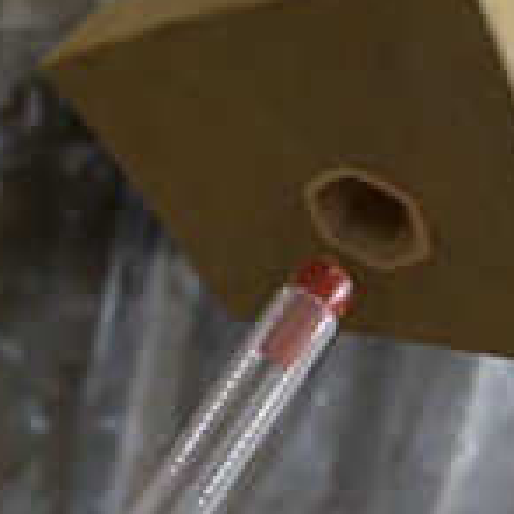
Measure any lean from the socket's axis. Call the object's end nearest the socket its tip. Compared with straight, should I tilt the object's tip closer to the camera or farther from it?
Farther from the camera.
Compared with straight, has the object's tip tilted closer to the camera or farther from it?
Closer to the camera.
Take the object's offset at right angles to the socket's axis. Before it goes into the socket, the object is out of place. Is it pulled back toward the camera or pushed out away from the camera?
Pushed out
